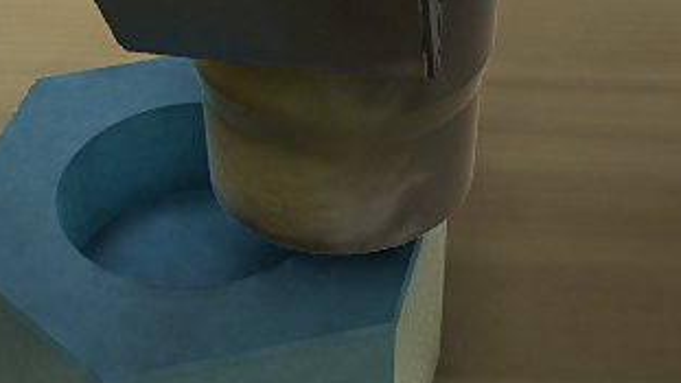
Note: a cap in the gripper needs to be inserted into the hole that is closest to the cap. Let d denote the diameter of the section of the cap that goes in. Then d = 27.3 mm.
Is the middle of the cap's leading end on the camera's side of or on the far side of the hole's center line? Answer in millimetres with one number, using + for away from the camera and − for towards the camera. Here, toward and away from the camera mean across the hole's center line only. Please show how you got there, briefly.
Bottom at [341, 168], hole at [195, 187]
Gap along the axis ≈ 0.7 mm
Pushed straight in, it lands at [341, 173]
Its miss has a component of 9.5 px away from the camera
Scale that way ≈ 6.44 px/mm
Offset = 9.5 / 6.44 = 1.5 mm
Answer: 1.5

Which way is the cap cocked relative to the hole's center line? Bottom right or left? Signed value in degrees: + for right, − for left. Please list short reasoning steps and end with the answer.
Bottom at [341, 168]
10 mm back along its center line: [339, 88]
If it were straight, that would be at [341, 89]
The difference has a component of 1.4 px left
At about 10.27 px/mm, that's 1.4 / 10.27 = 0.1 mm
Its rear end leans asin(0.1 / 10) = 1° that way, so its bottom points right
Answer: 1

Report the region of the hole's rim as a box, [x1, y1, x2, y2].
[56, 101, 336, 287]

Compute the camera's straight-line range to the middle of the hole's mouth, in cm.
15.7 cm

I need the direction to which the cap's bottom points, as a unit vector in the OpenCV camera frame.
[0.06, 0.81, 0.58]

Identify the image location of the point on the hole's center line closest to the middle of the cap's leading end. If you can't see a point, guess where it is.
[195, 182]
